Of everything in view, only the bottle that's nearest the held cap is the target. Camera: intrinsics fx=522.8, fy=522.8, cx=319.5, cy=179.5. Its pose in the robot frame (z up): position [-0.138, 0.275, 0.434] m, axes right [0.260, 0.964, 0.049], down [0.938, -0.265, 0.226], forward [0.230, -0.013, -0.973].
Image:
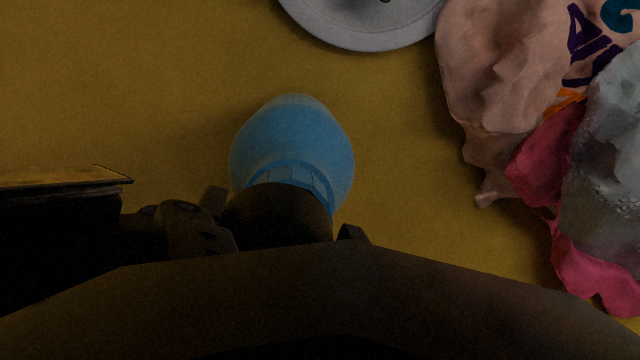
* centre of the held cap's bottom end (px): (274, 235)
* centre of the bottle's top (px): (287, 222)
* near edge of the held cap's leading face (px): (278, 181)
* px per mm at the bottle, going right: 2.9
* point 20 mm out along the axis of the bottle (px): (286, 242)
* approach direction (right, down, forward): [-0.05, -0.23, 0.97]
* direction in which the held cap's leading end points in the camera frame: [-0.03, -0.36, 0.93]
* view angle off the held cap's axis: 27°
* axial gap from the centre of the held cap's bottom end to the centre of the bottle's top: 1.54 cm
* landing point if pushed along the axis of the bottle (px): (276, 221)
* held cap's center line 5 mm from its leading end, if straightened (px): (274, 241)
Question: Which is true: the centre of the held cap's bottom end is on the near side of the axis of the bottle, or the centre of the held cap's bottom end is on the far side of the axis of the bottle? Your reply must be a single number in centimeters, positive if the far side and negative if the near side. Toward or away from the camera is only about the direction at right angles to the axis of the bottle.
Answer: -0.03
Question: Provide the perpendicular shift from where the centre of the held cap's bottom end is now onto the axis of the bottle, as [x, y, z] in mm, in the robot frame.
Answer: [1.7, 3.7, 0.0]
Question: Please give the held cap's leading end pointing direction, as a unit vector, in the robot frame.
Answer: [-0.13, 0.06, -0.99]
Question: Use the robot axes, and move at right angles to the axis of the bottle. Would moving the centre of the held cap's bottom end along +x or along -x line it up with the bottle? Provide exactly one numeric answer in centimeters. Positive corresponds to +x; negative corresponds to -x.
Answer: +0.17
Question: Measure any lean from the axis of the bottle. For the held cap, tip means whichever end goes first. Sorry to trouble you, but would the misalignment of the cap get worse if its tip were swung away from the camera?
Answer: No
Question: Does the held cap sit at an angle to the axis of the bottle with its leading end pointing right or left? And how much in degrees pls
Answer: 0°
